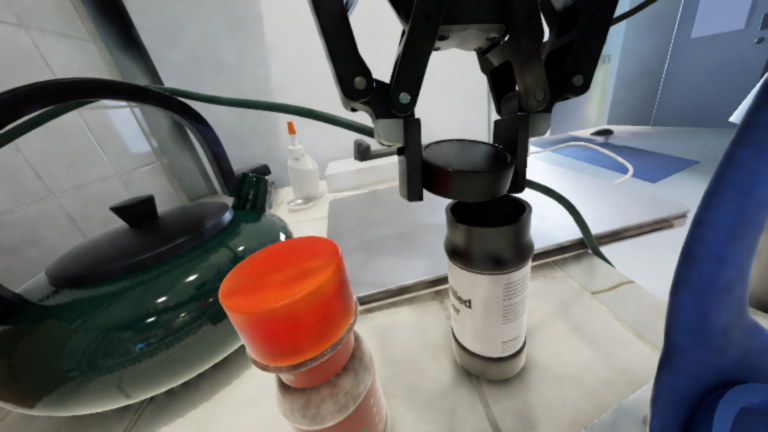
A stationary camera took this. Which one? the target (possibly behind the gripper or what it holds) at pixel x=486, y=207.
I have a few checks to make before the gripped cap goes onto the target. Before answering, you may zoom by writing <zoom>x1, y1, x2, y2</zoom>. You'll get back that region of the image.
<zoom>390, 60, 630, 300</zoom>
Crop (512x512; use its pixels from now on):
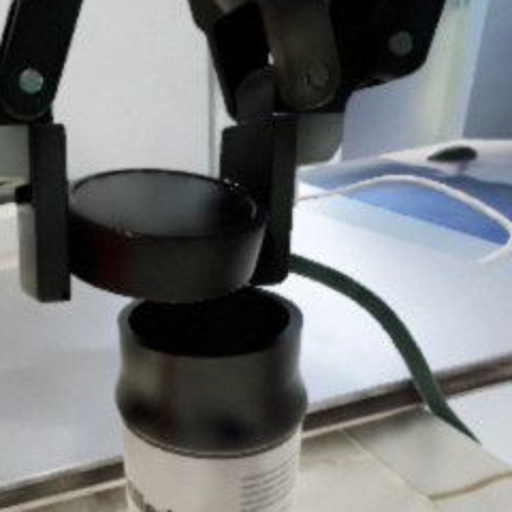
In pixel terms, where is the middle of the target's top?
[205, 315]
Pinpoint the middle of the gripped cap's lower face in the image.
[151, 254]
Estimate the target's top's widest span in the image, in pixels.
187
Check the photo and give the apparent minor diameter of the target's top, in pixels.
75
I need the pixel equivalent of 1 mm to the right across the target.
4.6
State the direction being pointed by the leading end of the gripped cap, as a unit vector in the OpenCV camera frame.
[0.02, 0.83, 0.56]
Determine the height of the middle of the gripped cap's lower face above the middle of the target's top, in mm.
14
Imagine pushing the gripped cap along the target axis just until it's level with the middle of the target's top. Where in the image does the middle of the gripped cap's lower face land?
[153, 307]
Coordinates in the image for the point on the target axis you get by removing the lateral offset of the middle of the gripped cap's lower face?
[205, 258]
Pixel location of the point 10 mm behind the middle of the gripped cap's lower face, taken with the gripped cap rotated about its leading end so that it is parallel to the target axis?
[149, 213]
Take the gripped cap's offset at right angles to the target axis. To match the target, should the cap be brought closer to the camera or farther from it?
Closer
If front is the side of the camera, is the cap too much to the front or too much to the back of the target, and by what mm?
Too much to the back, 5 mm.
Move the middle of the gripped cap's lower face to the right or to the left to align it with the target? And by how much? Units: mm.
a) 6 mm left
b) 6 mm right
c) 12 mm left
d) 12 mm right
d
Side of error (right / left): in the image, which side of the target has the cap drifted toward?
Left
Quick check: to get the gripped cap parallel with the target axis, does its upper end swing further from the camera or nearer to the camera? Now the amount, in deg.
5.8° further
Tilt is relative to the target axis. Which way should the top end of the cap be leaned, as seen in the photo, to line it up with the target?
Left
